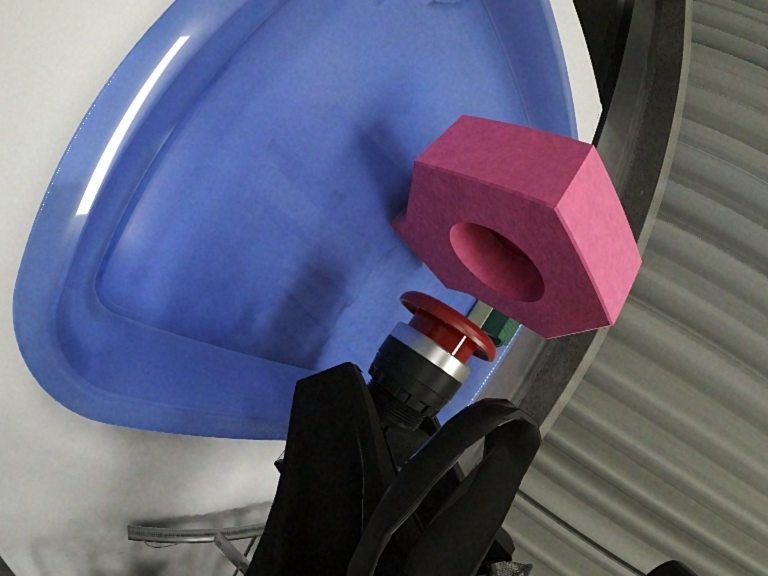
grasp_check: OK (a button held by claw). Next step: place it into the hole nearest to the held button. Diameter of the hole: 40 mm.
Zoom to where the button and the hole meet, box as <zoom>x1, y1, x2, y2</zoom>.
<zoom>320, 170, 620, 470</zoom>
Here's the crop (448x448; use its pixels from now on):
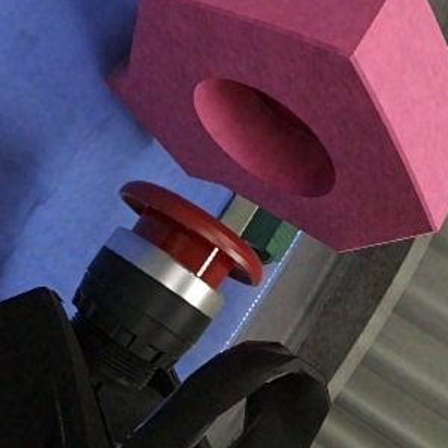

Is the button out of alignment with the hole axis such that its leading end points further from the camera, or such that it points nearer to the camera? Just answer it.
Nearer

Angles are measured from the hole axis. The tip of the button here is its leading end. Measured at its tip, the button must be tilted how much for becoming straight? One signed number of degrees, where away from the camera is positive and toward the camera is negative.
+4°

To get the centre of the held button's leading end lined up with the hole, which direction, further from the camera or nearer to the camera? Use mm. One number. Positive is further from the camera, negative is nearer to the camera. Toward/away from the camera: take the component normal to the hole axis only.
0

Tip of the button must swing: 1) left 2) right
2

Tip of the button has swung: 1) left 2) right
1

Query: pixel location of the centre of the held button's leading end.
(202, 217)

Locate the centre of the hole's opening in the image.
(261, 141)

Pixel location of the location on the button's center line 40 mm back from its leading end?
(97, 366)

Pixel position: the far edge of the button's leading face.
(195, 226)

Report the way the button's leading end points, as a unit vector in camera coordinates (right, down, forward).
[0.58, -0.81, 0.12]

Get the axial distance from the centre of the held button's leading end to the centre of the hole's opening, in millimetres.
23 mm

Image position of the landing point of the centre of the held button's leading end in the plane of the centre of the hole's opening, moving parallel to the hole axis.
(260, 141)

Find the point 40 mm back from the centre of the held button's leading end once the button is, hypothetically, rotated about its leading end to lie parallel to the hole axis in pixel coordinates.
(85, 359)
